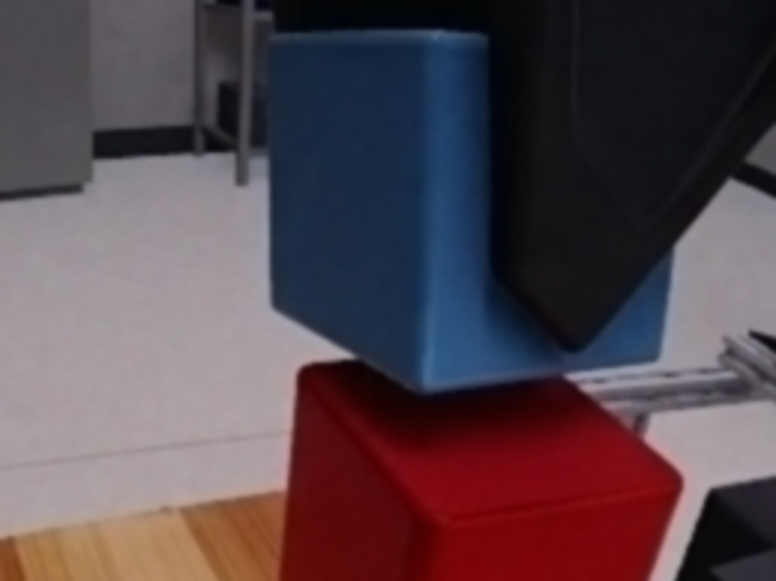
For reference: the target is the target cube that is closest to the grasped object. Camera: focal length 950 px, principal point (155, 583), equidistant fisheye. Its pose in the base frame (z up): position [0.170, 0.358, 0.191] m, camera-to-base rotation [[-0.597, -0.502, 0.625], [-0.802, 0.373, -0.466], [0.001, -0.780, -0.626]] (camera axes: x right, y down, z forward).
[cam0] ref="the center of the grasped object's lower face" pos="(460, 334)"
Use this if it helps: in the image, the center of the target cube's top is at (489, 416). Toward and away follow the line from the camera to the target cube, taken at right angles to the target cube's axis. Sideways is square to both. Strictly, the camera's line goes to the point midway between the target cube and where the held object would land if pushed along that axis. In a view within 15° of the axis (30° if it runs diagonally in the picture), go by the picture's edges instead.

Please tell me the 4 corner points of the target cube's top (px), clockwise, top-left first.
(286, 361), (526, 341), (699, 482), (431, 526)

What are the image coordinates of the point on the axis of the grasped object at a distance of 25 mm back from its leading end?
(471, 81)

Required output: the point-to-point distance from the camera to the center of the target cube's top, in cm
9.1 cm

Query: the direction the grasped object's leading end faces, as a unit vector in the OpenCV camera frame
[0.05, 0.85, 0.52]

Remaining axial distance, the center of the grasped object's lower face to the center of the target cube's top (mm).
4.5 mm

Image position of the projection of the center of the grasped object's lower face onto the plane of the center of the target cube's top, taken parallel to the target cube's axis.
(453, 374)

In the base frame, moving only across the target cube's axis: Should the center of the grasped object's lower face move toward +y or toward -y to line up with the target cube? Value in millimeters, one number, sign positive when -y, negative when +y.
-4.3

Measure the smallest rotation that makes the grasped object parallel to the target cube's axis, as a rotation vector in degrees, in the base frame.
[-2, -7, 0]

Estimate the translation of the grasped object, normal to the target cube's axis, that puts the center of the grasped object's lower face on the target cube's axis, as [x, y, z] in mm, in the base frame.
[-7.7, 4.3, 0.0]

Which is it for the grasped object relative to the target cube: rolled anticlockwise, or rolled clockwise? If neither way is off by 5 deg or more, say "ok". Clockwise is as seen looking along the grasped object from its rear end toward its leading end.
ok

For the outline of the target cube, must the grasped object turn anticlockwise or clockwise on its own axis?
Clockwise

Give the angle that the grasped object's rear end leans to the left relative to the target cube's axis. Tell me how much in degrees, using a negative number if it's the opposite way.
5

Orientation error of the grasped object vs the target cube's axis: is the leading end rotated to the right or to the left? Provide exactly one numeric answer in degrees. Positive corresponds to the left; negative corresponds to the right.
-5

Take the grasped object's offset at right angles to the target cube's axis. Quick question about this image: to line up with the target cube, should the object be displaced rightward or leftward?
It should be displaced rightward.

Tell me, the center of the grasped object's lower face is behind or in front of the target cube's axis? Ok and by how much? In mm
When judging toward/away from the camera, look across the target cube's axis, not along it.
Behind, 7.7 mm

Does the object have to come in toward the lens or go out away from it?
in

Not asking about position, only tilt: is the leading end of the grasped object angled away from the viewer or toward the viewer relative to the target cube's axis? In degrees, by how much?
Toward, 6 deg

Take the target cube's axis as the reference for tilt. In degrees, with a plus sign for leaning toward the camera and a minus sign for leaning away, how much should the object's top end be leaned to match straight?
+6°

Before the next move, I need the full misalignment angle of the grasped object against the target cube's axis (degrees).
8 deg
